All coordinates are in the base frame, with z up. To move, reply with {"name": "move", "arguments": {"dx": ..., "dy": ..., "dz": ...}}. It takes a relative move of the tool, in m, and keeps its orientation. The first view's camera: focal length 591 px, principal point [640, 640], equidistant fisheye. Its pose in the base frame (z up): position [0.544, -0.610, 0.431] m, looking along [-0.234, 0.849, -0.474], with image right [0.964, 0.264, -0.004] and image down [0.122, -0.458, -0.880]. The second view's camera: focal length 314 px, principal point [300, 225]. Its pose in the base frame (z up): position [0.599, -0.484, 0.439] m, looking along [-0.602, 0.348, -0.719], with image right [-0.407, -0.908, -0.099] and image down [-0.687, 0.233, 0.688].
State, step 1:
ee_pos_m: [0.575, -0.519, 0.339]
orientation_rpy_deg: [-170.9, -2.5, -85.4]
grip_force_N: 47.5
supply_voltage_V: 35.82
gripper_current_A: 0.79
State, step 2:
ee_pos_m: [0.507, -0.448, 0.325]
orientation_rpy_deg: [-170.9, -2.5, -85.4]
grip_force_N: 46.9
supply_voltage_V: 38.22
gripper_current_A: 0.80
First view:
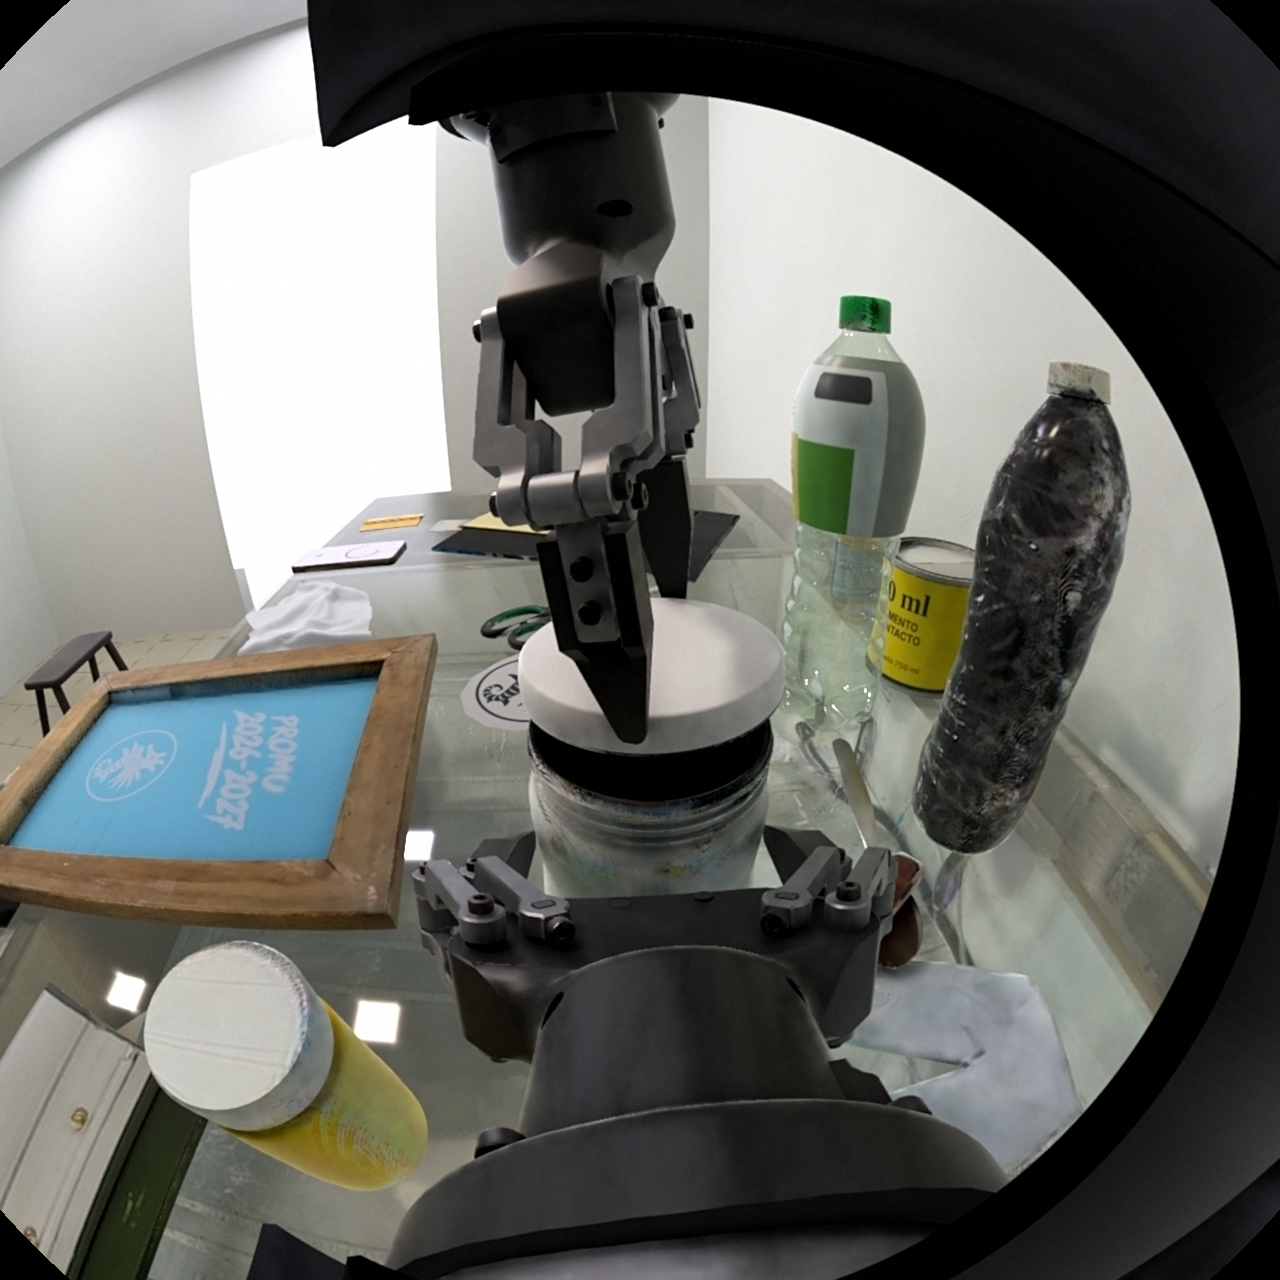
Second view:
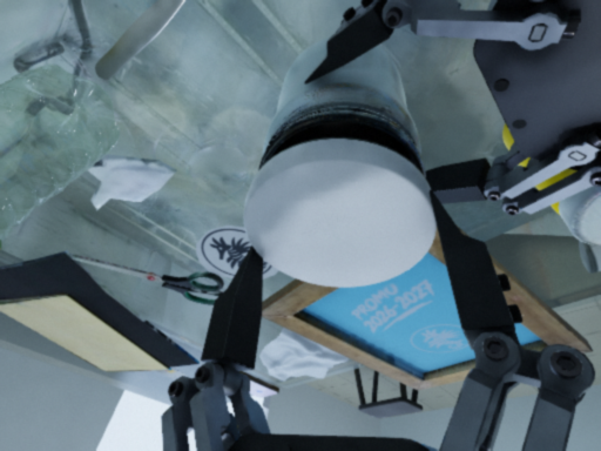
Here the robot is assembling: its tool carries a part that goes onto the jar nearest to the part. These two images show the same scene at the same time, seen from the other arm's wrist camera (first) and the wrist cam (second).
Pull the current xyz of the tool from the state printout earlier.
[0.507, -0.448, 0.325]
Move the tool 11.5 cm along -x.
{"name": "move", "arguments": {"dx": -0.115, "dy": 0.000, "dz": 0.000}}
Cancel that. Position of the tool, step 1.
[0.575, -0.519, 0.339]
